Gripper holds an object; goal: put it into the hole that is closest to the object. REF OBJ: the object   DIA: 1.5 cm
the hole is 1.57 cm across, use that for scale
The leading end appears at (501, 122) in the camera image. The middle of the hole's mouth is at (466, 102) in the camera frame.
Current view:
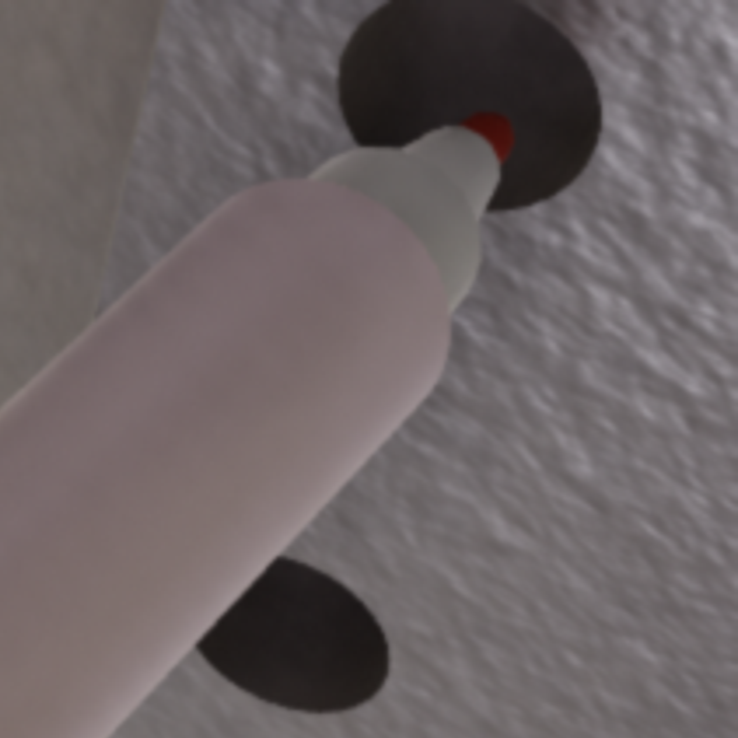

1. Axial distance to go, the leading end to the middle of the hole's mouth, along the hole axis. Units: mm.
3.1 mm

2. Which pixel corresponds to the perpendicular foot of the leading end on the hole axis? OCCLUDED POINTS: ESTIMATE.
(447, 133)

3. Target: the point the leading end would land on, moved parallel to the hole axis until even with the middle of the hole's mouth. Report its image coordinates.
(520, 92)

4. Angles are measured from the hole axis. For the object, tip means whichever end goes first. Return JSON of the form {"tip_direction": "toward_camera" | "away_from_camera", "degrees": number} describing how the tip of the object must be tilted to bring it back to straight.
{"tip_direction": "toward_camera", "degrees": 8}

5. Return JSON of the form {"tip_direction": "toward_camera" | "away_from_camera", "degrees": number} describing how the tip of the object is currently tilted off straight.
{"tip_direction": "away_from_camera", "degrees": 8}

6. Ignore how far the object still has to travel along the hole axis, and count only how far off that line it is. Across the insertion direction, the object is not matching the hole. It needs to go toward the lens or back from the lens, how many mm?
Back from the lens, 2.5 mm.

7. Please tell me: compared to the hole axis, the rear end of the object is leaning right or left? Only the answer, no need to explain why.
Left
